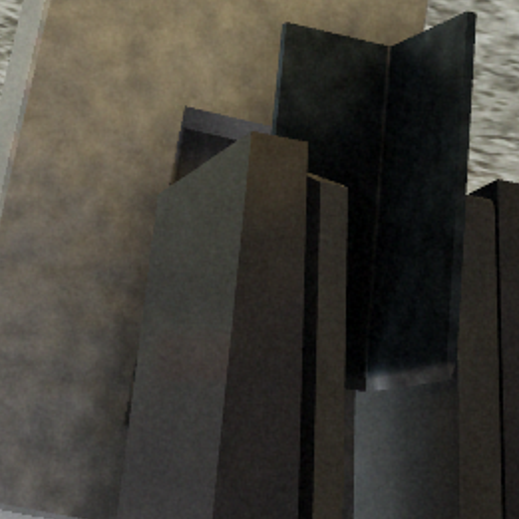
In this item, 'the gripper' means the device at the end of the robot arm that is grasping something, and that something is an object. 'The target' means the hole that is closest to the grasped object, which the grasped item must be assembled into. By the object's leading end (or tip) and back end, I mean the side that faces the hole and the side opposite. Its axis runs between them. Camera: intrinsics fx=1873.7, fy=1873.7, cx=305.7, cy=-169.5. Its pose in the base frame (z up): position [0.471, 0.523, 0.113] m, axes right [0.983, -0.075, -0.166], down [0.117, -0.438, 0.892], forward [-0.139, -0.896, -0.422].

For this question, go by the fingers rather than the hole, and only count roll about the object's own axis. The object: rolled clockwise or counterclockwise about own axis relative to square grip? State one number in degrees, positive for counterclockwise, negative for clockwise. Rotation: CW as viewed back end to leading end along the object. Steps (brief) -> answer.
Across its leading end, its midline runs from [309, 383] to [339, 37]
Square in the fingers, that would run from [311, 384] to [337, 37]
So it's rolled about 1° clockwise
=> -1

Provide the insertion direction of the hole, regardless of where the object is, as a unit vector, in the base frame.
[-0.36, -0.93, 0.00]

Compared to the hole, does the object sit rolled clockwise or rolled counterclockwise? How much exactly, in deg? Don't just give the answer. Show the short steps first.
Across its leading end, its midline runs from [309, 383] to [339, 37]
Matched to the hole, that would run from [297, 381] to [349, 40]
So it's rolled about 4° counterclockwise
=> counterclockwise, 4°

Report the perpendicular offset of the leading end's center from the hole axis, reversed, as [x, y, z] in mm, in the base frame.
[1.4, -0.5, -0.7]

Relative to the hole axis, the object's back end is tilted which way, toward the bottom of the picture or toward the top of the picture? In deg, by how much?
down, 1°

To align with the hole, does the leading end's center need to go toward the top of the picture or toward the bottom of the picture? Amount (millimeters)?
up, 0.4 mm

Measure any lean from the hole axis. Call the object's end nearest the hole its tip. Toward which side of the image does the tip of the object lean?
Left

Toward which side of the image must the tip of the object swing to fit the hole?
Right

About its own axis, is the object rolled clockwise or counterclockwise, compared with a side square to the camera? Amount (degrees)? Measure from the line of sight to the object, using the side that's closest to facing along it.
clockwise, 26°

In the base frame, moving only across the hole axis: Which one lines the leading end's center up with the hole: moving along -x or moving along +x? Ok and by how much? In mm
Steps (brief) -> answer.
Move right ≈ 1.6 mm, along [0.92, -0.36, -0.17]
Move toward the bottom of the picture ≈ -0.4 mm, along [0.16, -0.06, 0.98]
x: 1.6 × 0.92 + -0.4 × 0.16 = 1.4 mm
=> +x, 1.4 mm

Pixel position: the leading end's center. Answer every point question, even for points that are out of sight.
[324, 204]

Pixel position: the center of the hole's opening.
[225, 275]

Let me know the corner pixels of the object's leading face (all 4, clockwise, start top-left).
[282, 24], [394, 50], [369, 393], [247, 374]

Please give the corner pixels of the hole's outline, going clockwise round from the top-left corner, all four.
[184, 105], [317, 137], [267, 454], [123, 425]

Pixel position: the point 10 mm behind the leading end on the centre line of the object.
[391, 181]

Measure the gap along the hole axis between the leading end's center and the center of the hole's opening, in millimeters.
34.9 mm

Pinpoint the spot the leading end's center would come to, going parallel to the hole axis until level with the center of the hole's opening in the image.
[207, 279]

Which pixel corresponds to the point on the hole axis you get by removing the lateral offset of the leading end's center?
[345, 199]

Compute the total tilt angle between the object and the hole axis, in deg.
10°
